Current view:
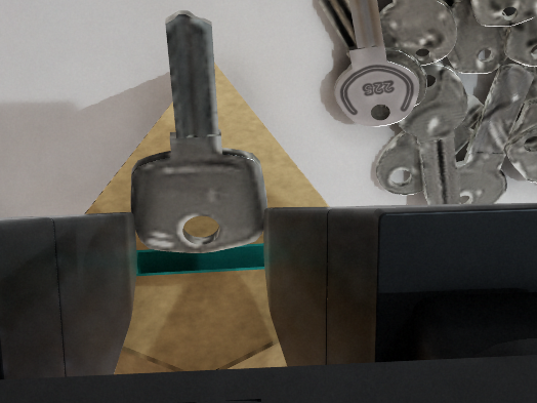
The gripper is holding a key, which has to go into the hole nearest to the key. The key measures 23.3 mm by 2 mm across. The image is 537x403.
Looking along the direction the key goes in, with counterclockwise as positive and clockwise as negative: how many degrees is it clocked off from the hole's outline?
2°
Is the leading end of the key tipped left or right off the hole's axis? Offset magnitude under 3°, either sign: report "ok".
ok
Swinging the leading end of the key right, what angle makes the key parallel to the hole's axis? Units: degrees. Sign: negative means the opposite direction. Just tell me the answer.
1
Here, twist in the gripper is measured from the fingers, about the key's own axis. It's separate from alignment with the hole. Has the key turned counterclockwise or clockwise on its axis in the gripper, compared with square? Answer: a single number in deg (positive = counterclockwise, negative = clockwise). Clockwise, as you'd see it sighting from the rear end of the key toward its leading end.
1
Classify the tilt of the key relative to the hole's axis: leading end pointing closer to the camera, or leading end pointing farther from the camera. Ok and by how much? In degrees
1° closer
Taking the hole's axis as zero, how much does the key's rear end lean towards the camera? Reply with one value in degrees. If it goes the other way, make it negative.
-1
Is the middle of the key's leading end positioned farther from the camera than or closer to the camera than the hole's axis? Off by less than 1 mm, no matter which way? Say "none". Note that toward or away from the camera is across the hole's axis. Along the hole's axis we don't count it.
Closer
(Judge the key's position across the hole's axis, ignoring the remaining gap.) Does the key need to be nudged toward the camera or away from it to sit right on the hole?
Away from it
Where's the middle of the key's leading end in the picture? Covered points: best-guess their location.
[202, 250]
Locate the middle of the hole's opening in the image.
[204, 259]
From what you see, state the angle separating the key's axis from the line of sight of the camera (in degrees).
49
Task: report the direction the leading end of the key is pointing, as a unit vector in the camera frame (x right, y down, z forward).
[0.01, 0.83, 0.56]
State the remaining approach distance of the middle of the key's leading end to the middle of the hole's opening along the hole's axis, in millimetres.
14.9 mm
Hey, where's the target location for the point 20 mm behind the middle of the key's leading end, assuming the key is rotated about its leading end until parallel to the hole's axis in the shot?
[194, 160]
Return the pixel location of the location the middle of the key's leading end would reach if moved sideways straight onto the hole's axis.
[198, 200]
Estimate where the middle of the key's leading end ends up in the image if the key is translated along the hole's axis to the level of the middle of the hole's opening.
[208, 310]
